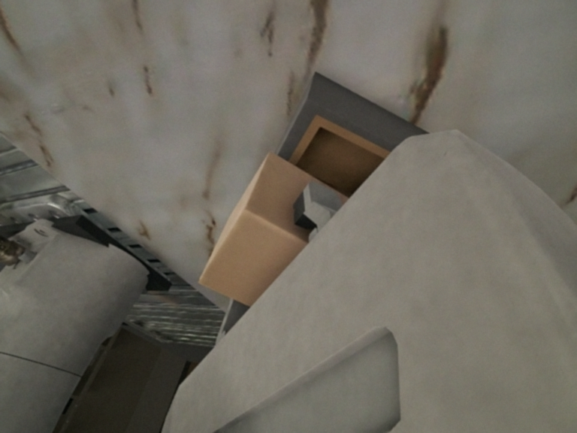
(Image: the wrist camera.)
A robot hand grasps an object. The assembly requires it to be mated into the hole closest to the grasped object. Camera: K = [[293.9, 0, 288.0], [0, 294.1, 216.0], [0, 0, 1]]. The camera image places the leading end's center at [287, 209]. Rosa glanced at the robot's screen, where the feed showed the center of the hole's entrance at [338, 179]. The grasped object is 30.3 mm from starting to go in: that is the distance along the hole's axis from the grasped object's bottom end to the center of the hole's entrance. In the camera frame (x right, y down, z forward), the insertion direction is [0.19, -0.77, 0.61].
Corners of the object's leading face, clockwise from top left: [269, 150], [353, 200], [301, 255], [229, 217]
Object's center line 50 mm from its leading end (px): [275, 264]
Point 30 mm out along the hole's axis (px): [334, 212]
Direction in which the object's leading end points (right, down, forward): [0.13, -0.60, 0.79]
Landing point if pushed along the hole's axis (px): [296, 177]
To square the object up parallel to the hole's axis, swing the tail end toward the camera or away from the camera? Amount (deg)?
Away, 14 degrees
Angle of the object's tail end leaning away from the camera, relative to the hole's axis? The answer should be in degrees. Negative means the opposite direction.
-14
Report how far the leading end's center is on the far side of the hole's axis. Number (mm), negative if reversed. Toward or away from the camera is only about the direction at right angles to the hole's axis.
+6.1
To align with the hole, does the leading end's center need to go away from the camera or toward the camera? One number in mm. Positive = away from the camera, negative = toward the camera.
-6.1
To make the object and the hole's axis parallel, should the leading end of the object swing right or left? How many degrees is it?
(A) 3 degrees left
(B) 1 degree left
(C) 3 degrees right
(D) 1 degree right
C
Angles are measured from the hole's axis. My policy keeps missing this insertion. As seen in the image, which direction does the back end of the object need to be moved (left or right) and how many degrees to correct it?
Left, 3 degrees
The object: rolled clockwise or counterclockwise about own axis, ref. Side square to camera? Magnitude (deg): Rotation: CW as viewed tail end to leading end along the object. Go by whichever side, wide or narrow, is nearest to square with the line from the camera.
Clockwise, 20 degrees
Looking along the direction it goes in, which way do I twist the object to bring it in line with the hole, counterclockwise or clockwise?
Twist it 5° counterclockwise.
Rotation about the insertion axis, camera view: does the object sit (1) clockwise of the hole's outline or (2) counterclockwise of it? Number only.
1
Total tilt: 15 degrees
